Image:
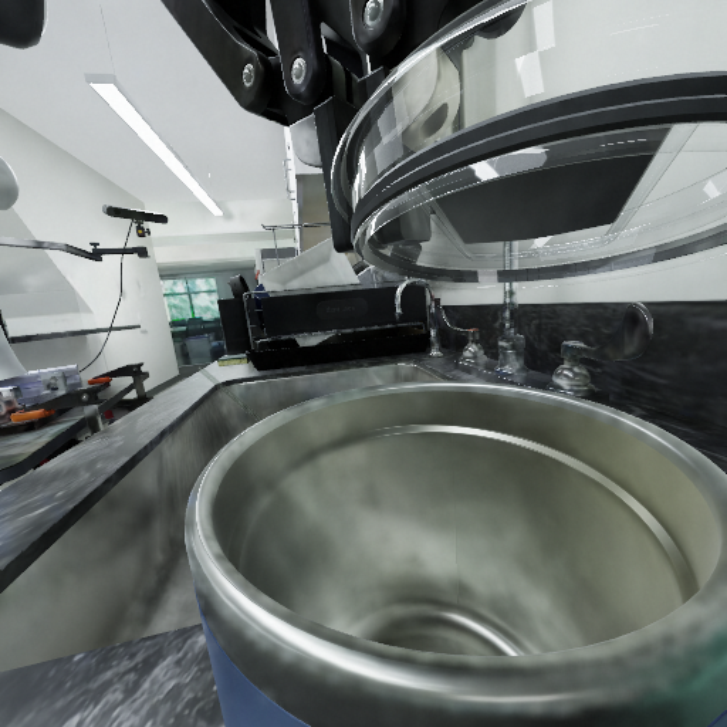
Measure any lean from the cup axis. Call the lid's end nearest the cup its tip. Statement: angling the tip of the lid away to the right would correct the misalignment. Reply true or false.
true
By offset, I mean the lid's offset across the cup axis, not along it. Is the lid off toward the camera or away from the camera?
away from the camera
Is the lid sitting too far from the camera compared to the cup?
Yes
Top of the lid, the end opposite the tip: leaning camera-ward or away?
Away
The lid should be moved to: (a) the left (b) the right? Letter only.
a
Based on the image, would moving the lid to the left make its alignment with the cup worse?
No
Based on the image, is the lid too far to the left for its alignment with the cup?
No
